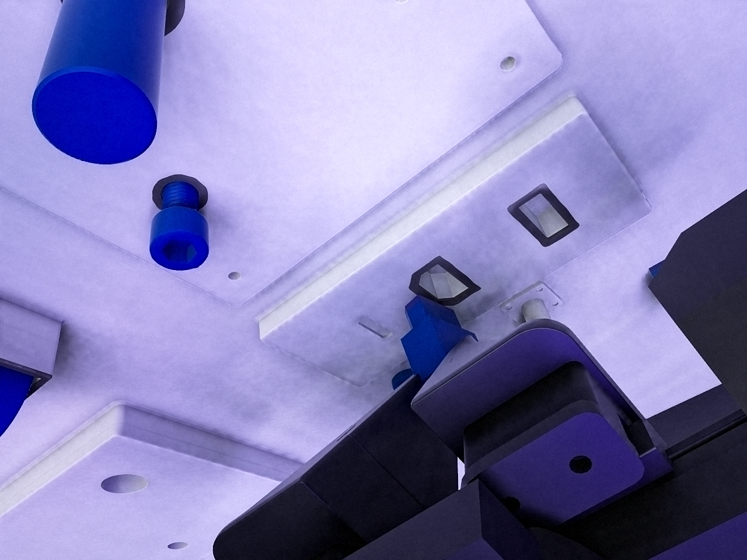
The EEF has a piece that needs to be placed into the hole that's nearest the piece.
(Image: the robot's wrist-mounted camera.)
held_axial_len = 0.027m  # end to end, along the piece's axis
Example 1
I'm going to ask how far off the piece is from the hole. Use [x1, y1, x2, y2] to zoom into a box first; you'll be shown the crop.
[340, 250, 490, 400]
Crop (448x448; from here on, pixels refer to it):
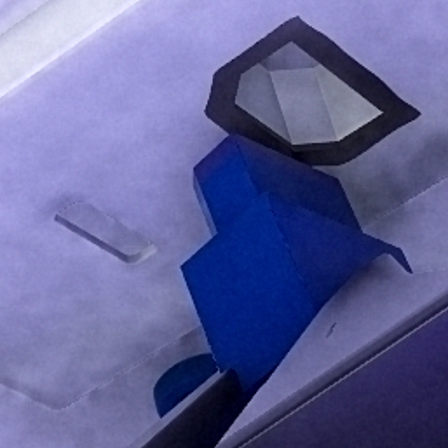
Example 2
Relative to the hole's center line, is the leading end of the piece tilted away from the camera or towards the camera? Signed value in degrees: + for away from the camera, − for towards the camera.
1
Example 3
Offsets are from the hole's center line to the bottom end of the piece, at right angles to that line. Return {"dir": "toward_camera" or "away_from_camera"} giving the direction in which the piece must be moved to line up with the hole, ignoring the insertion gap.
{"dir": "toward_camera"}
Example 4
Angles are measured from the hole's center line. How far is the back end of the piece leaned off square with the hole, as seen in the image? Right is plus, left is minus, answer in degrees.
5°
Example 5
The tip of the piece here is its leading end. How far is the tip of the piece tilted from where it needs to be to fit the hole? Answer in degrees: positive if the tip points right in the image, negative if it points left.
-5°
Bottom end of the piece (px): [260, 180]
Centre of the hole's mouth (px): [304, 105]
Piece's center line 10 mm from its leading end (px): [292, 254]
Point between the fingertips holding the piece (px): [346, 326]
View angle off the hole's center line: 52°
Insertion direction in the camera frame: [-0.18, -0.74, 0.65]
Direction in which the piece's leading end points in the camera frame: [-0.26, -0.71, 0.66]
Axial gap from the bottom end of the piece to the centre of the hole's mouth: 6.1 mm
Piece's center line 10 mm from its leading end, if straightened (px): [283, 258]
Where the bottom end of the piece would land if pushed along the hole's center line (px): [247, 134]
